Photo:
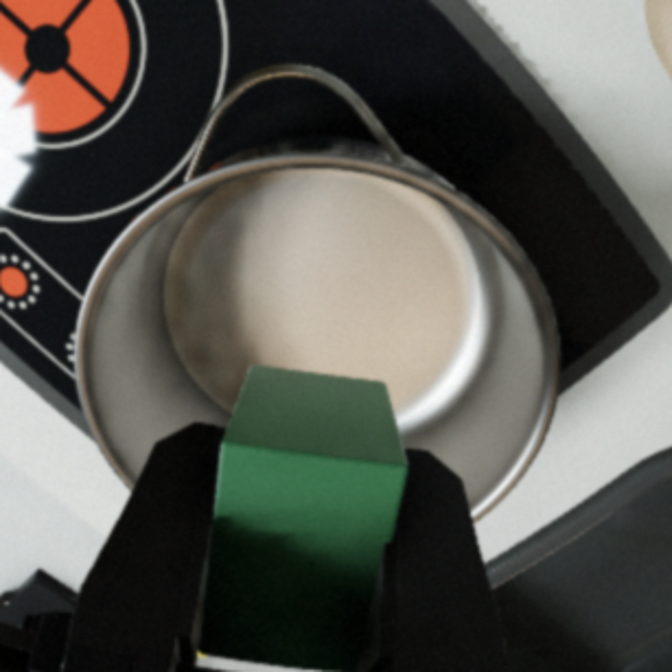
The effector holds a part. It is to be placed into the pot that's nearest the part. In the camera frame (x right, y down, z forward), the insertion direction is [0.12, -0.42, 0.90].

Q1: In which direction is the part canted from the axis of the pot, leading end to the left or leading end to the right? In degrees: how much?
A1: Left, 1°
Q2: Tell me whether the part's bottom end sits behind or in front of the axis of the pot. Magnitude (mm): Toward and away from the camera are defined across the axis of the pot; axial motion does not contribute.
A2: In front, 8.4 mm
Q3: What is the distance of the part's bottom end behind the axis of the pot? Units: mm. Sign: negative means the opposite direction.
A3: -8.4
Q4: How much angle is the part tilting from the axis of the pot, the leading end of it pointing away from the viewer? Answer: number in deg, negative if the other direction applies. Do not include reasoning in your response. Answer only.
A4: 14
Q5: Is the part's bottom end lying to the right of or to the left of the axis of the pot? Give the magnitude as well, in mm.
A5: Left, 0.7 mm
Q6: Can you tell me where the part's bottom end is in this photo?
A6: (304, 465)
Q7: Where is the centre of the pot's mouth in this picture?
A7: (313, 400)
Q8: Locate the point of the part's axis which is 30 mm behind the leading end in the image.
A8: (298, 545)
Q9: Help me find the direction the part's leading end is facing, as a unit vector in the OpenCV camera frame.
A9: [0.10, -0.18, 0.98]
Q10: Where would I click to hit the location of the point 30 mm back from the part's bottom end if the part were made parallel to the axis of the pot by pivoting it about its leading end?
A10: (292, 581)
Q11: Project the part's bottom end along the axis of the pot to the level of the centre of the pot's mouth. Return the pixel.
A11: (313, 371)
